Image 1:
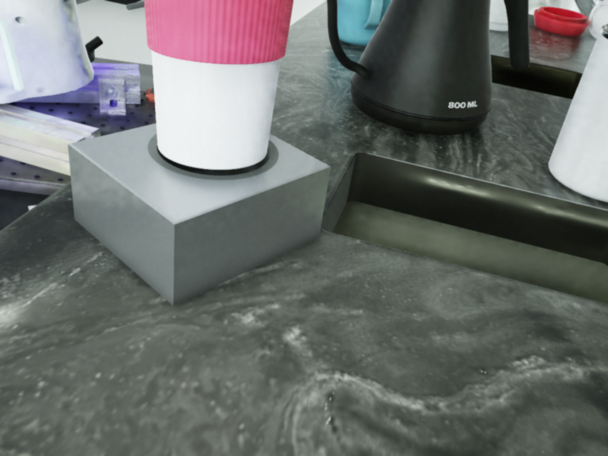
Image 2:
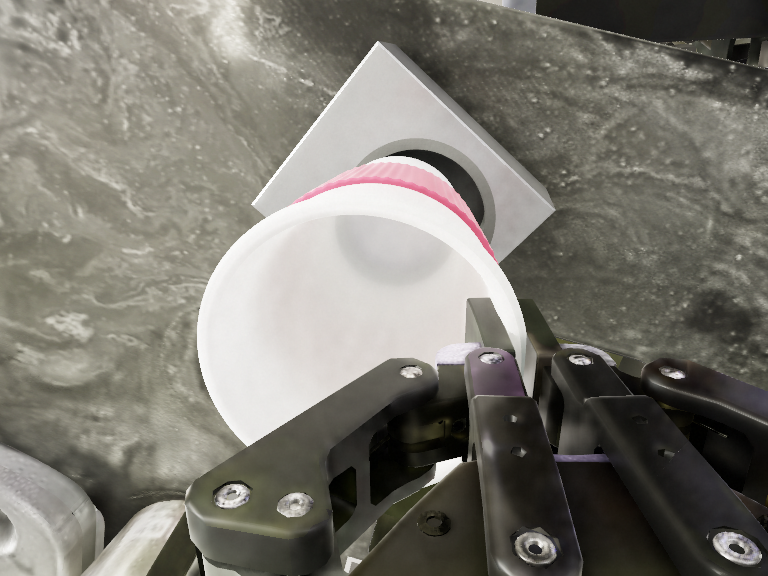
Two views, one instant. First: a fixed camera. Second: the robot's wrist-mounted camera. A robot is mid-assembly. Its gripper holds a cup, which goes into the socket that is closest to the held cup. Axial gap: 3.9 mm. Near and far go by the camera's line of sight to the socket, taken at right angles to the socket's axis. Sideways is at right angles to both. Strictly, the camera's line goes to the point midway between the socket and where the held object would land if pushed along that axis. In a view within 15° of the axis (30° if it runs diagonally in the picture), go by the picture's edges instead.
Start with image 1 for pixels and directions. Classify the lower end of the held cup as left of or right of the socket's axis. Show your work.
Leading end at (212, 149), socket at (214, 148)
Gap along the axis ≈ 3.9 mm
Pushed straight in, it lands at (212, 155)
Its miss has a component of 1.4 px left
Scale that way ≈ 1.57 px/mm
Offset = 1.4 / 1.57 = 0.9 mm
Final answer: left
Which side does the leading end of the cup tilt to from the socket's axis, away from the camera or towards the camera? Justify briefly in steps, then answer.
If it were straight, the cup would be seen about 64° from end-on
It's seen about 69° from end-on
Its back end leans 69 - 64 = 5° away from the camera, so its leading end points towards the camera
Final answer: towards
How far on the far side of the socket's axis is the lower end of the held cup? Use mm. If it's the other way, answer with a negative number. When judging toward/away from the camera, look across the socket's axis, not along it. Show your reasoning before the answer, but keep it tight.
Image 1: leading end at (212, 149), socket at (214, 148)
Image 2: leading end at (397, 220), socket at (416, 218)
Let g be the gap along the axis, d the offset away from image 1's camera, and s the offset to the right in image 1
s ≈ -0.9 mm
In image 1 it looks -0.6 mm out along the axis: 0.9 g + 0.44 d = -0.6
In image 2 it looks -8.4 mm across the axis (right is positive): 0.84 d + 0.55 s = -8.4
Solving: g = 3.9 mm, d = -9.4 mm
Final answer: -9.4
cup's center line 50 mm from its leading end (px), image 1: (216, 70)
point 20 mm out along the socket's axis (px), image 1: (215, 120)
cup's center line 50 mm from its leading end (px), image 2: (390, 247)
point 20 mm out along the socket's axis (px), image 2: (411, 228)
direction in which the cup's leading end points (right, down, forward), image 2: [0.09, -0.35, 0.93]
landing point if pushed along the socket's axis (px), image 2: (398, 218)
